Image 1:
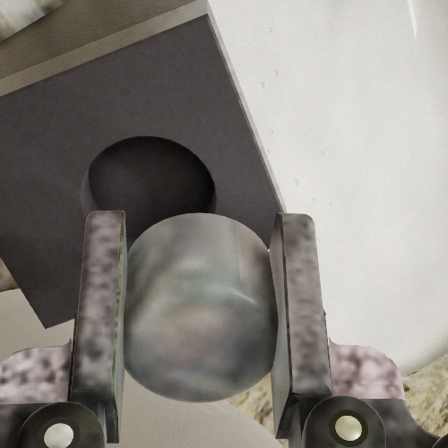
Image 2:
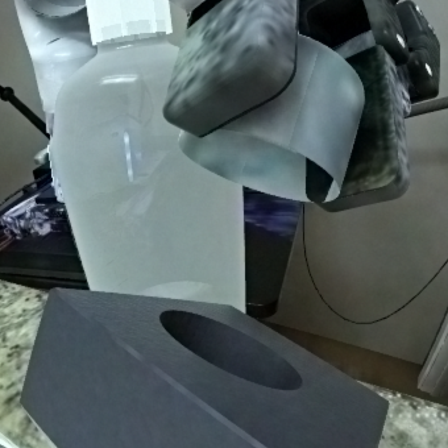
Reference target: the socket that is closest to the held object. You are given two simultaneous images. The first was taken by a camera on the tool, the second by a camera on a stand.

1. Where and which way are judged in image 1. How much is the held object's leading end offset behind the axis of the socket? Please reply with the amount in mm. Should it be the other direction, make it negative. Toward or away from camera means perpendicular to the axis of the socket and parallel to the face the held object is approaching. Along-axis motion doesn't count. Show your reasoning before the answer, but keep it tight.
Image 1: leading end at [198, 275], socket at [149, 200]
Image 2: leading end at [257, 169], socket at [232, 346]
Let g be the gap along the axis, d the offset away from image 1's camera, and s the offset to the right in image 1
s ≈ 12.3 mm
In image 1 it looks 13.5 mm out along the axis: 0.4 g + 0.91 d - 0.08 s = 13.5
In image 2 it looks 31.0 mm out along the axis: 0.97 g + 0.19 d - 0.17 s = 31.0
Solving: g = 33.9 mm, d = 1.0 mm
So: 1.0

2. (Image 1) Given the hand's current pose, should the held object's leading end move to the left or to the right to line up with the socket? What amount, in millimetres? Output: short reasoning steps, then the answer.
Leading end at [198, 275], socket at [149, 200]
Gap along the axis ≈ 34.0 mm
Pushed straight in, it lands at [198, 207]
Its miss has a component of 49.9 px to the right
Scale that way ≈ 4.06 px/mm
Offset = 49.9 / 4.06 = 12.3 mm
So: Left, 12.3 mm

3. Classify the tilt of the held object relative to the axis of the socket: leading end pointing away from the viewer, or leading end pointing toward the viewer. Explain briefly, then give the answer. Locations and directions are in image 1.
If it were straight, the held object would be seen about 29° from end-on
It's seen about 38° from end-on
Its tail end leans 38 - 29 = 9° away from the viewer, so its leading end points toward the viewer
So: Toward

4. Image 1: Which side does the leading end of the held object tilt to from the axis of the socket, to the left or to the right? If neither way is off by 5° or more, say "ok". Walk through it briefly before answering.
Leading end at [198, 275]
20 mm back along its center line: [200, 342]
If it were straight, that would be at [199, 329]
The difference has a component of 2.5 px to the right
At about 5.47 px/mm, that's 2.5 / 5.47 = 0.5 mm
Its tail end leans asin(0.5 / 20) = 1° that way, so its leading end points to the left
So: ok
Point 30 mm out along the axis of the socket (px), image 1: [140, 258]
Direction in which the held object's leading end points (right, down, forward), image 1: [-0.07, -0.60, 0.80]
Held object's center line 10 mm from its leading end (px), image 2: [273, 123]
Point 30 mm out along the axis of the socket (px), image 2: [296, 215]
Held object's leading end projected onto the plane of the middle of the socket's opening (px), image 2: [182, 332]
